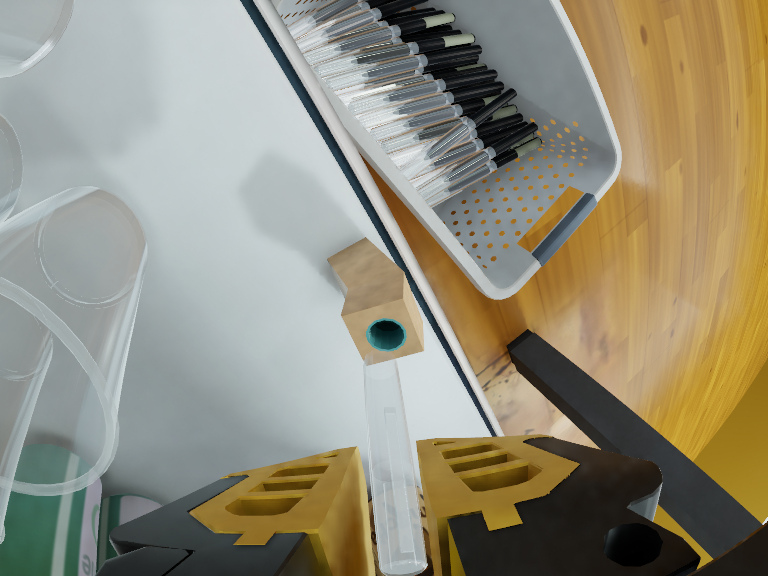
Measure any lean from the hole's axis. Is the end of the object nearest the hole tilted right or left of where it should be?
left

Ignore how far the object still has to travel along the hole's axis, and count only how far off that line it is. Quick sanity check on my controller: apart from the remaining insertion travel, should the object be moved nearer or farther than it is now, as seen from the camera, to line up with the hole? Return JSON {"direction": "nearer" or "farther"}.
{"direction": "nearer"}

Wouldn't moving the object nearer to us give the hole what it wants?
Yes

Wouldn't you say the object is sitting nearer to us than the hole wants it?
No

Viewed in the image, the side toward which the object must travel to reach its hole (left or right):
Right
